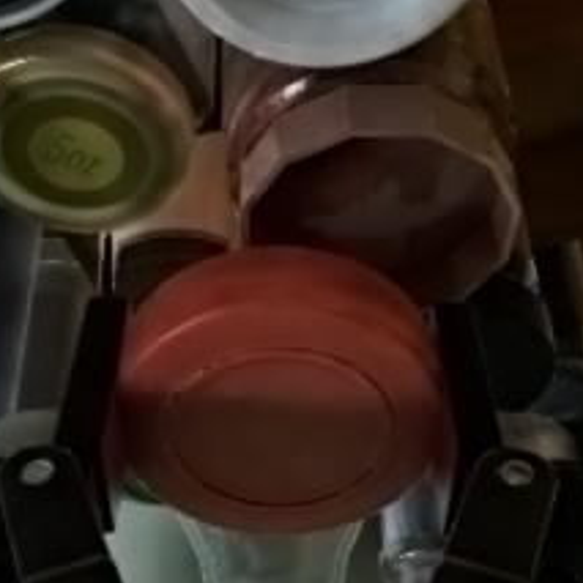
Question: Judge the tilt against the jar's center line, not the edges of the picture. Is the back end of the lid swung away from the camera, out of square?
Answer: No
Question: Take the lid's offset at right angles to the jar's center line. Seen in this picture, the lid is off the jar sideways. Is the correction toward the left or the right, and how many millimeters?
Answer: Toward the right, 19 mm
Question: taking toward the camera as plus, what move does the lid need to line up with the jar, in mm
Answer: +14 mm
